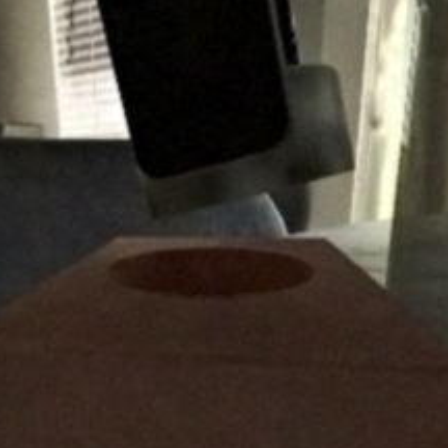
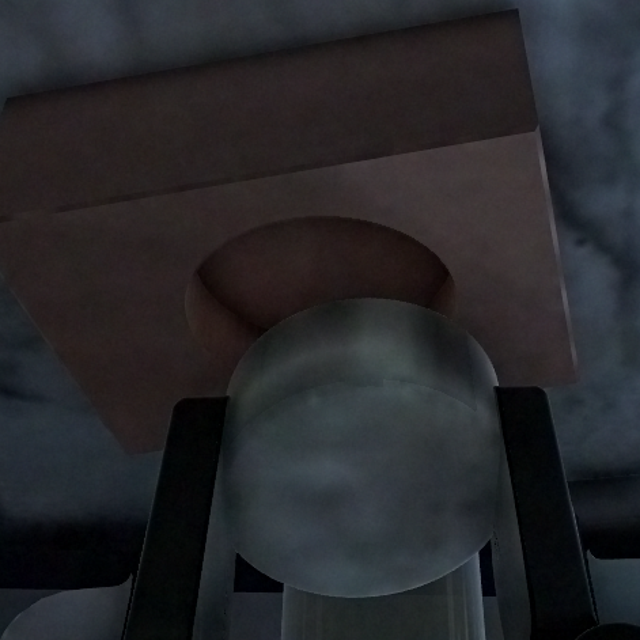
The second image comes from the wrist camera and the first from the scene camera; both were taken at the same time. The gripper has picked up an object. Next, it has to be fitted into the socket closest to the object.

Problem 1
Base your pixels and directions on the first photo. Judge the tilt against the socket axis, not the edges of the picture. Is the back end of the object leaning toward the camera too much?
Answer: No
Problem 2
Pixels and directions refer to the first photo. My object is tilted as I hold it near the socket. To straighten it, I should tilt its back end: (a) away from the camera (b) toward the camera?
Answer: b
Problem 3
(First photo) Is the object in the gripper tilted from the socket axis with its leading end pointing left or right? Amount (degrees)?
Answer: Right, 13 deg
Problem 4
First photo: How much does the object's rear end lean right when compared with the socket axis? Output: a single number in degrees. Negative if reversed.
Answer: -13
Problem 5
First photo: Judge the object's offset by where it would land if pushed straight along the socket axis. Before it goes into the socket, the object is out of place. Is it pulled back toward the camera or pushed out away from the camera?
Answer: Pushed out
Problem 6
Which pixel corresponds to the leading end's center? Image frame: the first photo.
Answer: [247, 196]
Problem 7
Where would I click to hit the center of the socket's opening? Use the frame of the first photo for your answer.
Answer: [207, 266]
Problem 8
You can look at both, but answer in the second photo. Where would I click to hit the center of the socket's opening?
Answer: [323, 310]
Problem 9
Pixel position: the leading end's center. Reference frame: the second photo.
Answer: [364, 408]
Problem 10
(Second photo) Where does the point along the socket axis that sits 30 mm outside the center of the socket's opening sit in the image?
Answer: [318, 505]
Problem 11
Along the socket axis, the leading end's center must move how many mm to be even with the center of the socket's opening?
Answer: 12.3 mm
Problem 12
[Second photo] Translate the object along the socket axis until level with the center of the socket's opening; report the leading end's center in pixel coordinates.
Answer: [364, 335]
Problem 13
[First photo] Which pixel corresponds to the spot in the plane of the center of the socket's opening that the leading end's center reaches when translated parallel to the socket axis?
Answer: [245, 262]
